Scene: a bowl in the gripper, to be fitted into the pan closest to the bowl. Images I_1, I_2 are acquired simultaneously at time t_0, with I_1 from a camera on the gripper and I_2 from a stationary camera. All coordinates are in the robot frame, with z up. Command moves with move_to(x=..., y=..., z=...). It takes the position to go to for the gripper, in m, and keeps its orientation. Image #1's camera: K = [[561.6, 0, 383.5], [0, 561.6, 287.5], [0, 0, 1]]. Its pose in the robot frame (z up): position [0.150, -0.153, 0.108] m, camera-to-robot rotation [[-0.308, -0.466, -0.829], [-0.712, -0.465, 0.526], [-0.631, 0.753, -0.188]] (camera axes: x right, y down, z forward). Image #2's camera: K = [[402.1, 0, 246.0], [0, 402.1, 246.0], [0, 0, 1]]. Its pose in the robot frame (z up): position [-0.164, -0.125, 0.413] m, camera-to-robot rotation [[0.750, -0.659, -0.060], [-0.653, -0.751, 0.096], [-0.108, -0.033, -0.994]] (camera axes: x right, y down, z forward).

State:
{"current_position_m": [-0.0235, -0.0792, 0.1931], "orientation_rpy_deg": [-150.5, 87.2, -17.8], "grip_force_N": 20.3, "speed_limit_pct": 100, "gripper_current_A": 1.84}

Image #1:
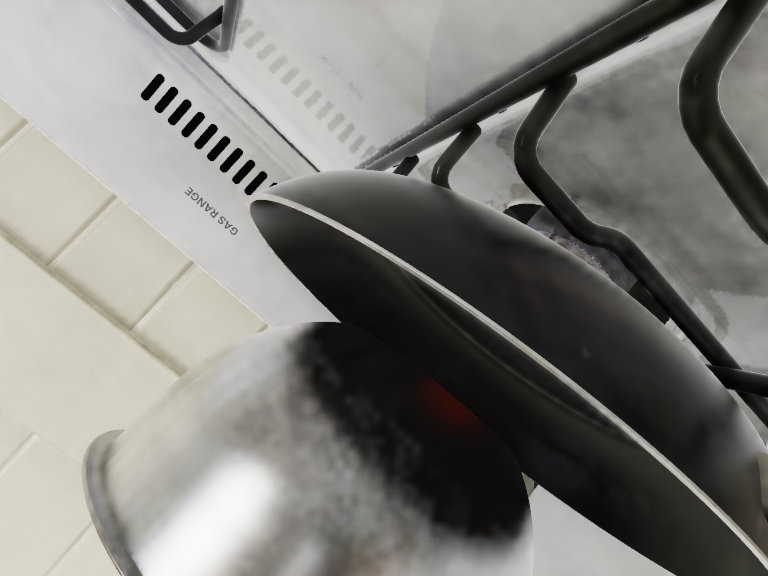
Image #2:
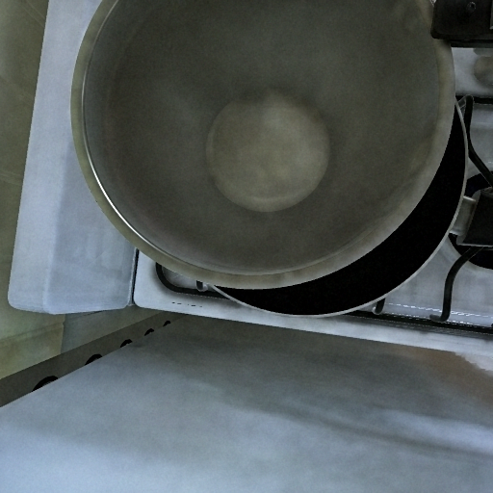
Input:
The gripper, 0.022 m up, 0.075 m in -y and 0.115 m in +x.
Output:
move_to(x=0.0915, y=-0.1542, z=0.2151)
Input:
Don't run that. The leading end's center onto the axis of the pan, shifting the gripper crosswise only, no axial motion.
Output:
move_to(x=-0.0060, y=-0.1047, z=0.1931)
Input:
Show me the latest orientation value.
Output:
[-150.5, 87.2, -17.8]
